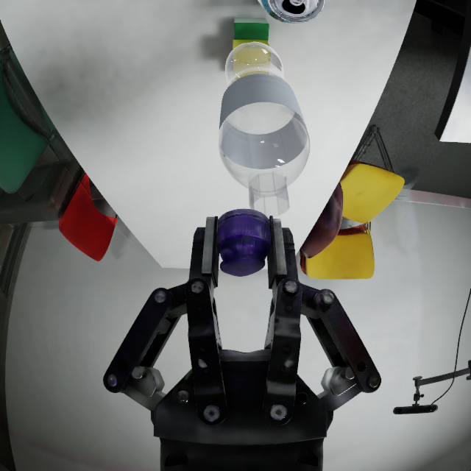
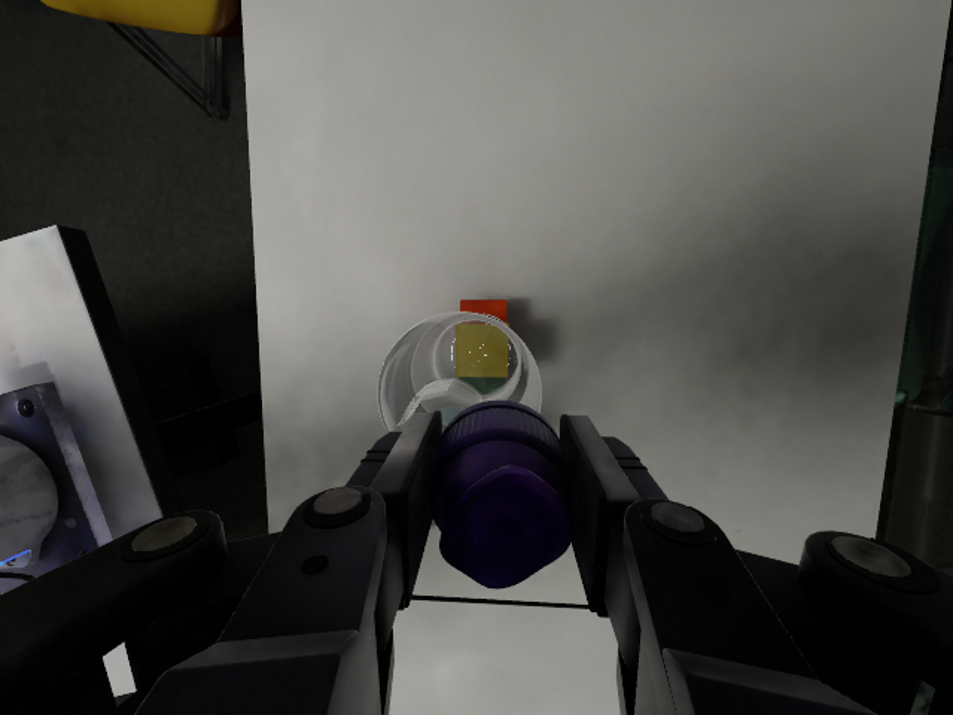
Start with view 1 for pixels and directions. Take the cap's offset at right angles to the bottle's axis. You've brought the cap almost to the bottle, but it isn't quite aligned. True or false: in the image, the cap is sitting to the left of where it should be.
True
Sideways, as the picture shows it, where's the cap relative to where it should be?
Too far left
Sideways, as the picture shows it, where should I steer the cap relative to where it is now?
Further right
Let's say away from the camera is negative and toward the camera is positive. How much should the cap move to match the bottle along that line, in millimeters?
-3.1 mm
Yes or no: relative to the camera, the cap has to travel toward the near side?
No
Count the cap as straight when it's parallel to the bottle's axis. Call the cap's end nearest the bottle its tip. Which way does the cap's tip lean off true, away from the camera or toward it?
Away
